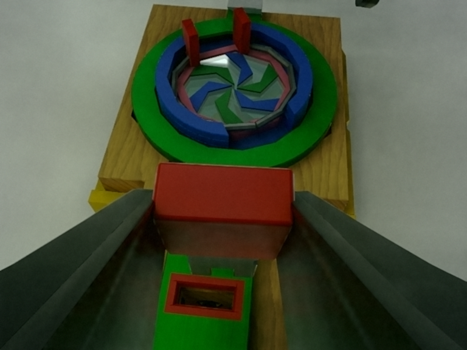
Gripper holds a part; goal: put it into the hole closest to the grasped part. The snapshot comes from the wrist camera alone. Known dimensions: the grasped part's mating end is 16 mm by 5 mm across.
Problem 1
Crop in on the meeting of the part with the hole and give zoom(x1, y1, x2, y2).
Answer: zoom(100, 120, 330, 350)
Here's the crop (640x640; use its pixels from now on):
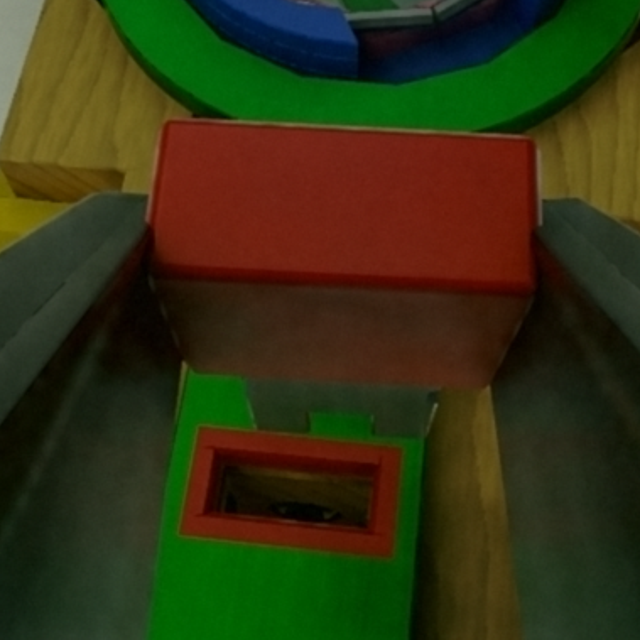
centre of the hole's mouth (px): [292, 490]
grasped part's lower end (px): [341, 418]
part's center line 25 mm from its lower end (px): [343, 342]
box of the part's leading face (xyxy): [266, 397, 416, 439]
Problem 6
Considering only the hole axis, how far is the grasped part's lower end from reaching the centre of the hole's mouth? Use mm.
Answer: Hard to tell when looking along the axis: roughly 6 to 19 mm. A look from the side would settle it.
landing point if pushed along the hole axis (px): [344, 464]
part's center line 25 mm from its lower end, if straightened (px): [336, 319]
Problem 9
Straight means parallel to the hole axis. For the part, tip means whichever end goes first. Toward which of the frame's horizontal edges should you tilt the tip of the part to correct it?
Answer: Toward the bottom edge
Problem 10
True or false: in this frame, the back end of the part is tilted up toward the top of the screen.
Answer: False
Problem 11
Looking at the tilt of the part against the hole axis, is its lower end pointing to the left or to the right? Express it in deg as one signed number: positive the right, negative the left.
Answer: -1
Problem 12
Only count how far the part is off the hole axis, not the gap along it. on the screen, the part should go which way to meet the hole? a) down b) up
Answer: a
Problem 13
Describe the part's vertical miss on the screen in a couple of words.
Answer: Too far up
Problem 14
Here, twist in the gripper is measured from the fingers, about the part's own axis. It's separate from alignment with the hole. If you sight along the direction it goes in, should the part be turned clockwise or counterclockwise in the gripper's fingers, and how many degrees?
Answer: Counterclockwise, 2 degrees
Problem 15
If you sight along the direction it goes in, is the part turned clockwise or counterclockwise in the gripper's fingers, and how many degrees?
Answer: Clockwise, 2 degrees
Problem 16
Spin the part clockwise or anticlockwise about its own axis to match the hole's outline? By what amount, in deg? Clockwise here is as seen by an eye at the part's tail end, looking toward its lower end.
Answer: 3° clockwise
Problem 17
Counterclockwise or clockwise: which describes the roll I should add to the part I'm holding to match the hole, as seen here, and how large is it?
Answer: Clockwise, 3°.
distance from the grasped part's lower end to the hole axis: 6.2 mm
